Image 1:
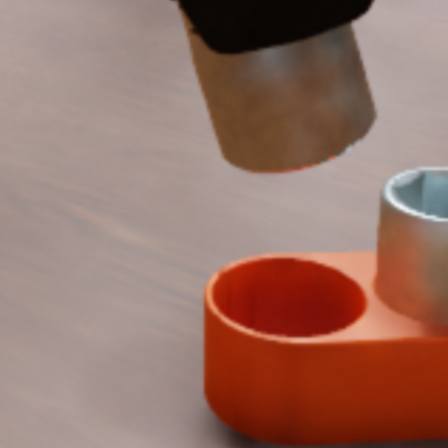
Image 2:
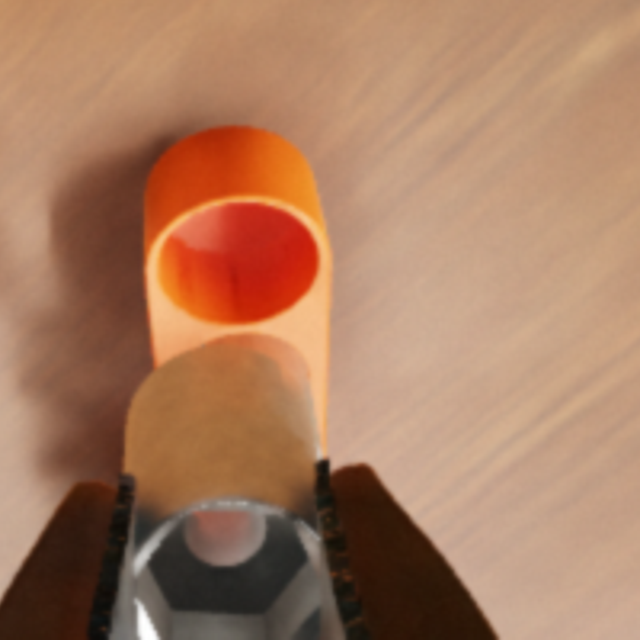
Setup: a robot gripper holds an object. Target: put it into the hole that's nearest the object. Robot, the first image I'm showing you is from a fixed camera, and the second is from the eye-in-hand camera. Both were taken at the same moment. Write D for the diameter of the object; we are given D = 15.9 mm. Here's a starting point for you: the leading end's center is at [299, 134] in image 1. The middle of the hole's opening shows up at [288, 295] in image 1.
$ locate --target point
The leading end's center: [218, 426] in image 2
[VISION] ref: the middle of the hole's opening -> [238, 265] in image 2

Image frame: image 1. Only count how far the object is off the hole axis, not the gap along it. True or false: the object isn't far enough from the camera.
True

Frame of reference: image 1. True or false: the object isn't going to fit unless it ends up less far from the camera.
False

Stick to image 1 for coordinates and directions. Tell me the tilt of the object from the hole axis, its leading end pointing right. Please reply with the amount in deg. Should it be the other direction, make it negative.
+17

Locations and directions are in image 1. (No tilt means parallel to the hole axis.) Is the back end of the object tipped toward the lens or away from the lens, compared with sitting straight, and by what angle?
Toward the lens, 4°

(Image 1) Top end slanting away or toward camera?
toward
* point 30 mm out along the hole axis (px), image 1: [299, 21]
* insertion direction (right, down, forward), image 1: [-0.01, 0.98, 0.22]
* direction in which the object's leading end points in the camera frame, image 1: [0.29, 0.93, 0.24]
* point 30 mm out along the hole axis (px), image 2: [267, 536]
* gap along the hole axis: 19.3 mm
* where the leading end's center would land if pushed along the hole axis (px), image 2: [206, 266]
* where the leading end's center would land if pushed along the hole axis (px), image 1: [292, 311]
